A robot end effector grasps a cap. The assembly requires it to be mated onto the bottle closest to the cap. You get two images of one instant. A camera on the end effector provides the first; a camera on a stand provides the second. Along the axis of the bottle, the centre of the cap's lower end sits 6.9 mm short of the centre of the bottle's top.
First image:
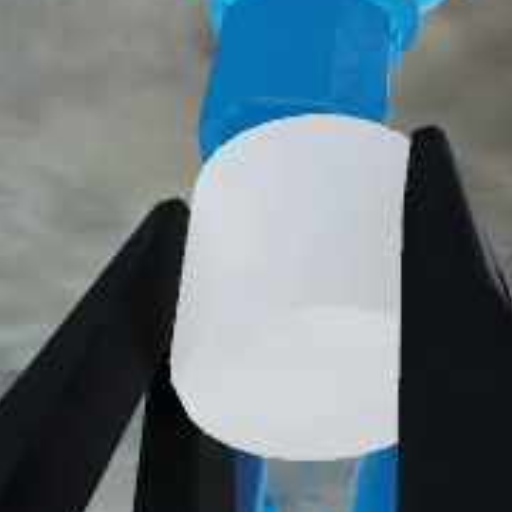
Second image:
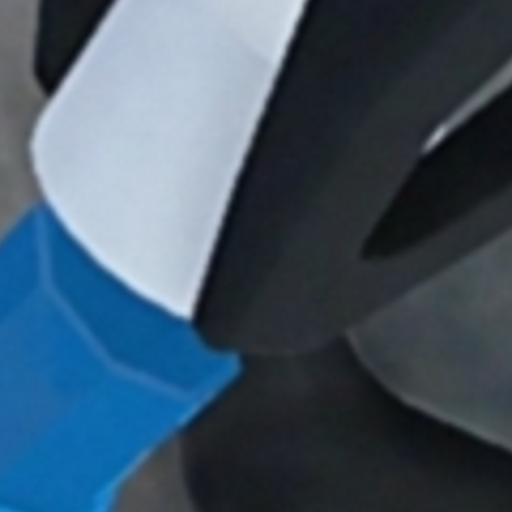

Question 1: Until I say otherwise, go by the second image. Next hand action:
Tilt the cap's tail end 8° down in the image, pivoting on its leading end. Move the cap 3 mm down in the image and 3 mm towards the camera. Then slide it straight on.
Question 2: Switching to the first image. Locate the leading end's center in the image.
x=319, y=202
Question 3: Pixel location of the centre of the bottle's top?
x=291, y=155
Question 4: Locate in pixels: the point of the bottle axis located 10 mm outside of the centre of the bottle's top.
x=281, y=225
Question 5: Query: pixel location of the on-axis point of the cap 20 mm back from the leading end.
x=316, y=353
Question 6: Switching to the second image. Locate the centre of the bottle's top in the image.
x=138, y=288
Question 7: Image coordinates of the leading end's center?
x=173, y=210
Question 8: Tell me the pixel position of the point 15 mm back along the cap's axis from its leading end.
x=257, y=93
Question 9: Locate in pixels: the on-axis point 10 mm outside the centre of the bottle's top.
x=204, y=224
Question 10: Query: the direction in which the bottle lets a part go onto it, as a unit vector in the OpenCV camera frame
[-0.61, 0.68, 0.41]
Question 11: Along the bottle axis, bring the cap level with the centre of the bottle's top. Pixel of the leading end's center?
x=129, y=253
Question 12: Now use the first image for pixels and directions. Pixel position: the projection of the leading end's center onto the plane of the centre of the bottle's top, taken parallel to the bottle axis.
x=324, y=155
